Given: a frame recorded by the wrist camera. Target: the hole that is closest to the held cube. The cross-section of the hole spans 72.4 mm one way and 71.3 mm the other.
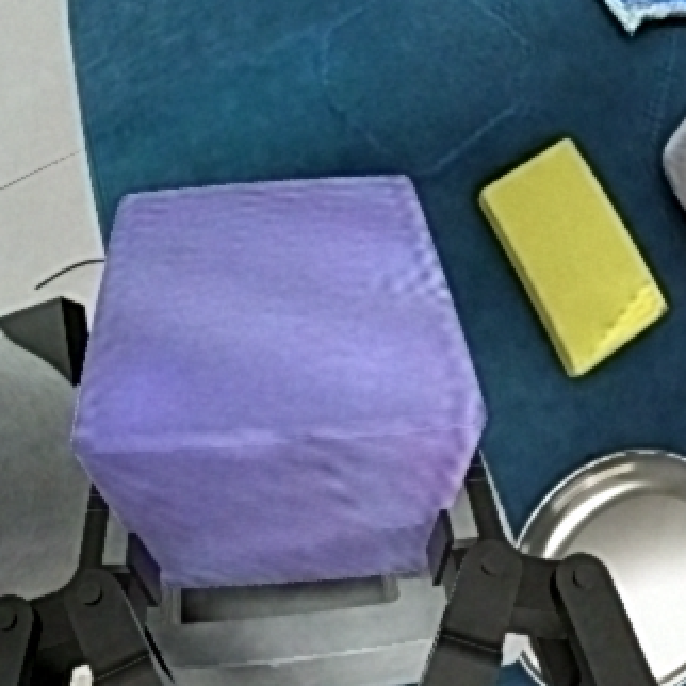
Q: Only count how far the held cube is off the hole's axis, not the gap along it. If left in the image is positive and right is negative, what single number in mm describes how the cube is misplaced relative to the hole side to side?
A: -6.8 mm
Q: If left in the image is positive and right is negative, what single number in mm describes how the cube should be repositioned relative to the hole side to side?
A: +6.8 mm
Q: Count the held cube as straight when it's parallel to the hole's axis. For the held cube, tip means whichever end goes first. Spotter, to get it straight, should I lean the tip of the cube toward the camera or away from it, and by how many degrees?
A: Toward the camera, 10°
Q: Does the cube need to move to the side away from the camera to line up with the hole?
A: Yes
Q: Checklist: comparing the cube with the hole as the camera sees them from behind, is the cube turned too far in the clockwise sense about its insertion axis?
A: Yes
